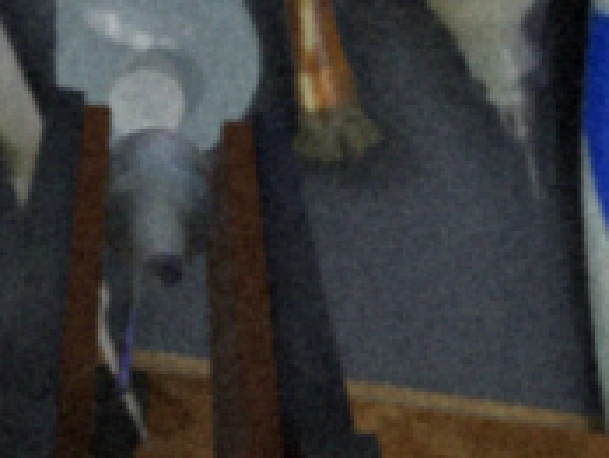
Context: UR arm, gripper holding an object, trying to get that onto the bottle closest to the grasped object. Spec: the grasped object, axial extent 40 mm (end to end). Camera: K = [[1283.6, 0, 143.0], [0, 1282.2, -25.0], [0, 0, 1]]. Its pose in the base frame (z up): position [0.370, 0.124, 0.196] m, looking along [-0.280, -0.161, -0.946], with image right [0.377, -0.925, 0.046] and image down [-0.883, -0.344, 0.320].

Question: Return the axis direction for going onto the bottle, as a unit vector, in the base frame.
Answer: [0.00, 0.00, -1.00]
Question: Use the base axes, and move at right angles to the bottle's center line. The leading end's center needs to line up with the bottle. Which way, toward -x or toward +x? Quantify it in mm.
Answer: +x, 2.9 mm
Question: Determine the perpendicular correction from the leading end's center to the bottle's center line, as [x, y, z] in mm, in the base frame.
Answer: [2.9, 1.6, 0.0]
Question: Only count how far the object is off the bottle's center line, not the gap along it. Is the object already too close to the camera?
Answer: No
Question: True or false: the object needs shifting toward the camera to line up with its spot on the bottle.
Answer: True
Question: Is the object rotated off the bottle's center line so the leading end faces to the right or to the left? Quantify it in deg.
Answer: right, 1°
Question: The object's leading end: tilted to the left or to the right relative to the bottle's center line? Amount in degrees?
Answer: right, 1°
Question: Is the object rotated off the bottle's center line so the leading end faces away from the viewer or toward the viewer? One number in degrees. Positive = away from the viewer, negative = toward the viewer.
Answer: 1
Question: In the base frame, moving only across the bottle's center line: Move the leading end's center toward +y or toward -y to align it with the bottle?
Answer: +y
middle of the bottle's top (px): [145, 106]
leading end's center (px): [154, 179]
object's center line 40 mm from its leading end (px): [173, 395]
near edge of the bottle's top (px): [141, 70]
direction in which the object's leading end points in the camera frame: [-0.03, -0.31, 0.95]
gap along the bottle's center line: 13.1 mm
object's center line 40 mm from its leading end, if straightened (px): [179, 400]
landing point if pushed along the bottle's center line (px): [148, 130]
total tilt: 1°
